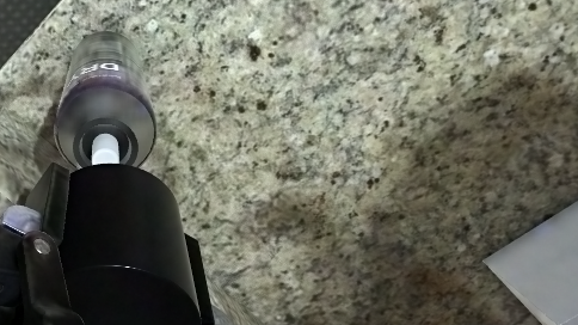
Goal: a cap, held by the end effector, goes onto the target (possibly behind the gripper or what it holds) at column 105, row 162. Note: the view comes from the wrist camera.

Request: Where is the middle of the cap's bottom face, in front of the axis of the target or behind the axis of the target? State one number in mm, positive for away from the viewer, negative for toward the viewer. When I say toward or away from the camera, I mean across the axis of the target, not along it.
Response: 9.7
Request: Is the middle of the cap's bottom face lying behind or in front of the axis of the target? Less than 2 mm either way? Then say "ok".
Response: Behind
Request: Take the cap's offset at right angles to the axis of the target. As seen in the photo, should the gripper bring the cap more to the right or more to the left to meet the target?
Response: It should bring it more to the left.
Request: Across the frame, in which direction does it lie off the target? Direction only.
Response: right
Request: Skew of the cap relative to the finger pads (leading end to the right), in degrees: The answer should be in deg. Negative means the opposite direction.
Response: -1
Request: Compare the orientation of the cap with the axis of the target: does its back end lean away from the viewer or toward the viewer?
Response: Away
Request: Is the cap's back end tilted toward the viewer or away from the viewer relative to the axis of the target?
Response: Away
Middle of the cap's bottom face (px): x=111, y=218
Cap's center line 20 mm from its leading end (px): x=112, y=259
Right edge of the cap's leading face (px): x=179, y=219
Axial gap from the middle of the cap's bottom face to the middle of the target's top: 27.0 mm
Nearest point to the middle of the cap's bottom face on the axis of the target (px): x=105, y=195
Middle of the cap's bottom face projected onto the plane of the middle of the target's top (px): x=110, y=182
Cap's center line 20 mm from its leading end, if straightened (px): x=112, y=251
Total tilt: 9 degrees
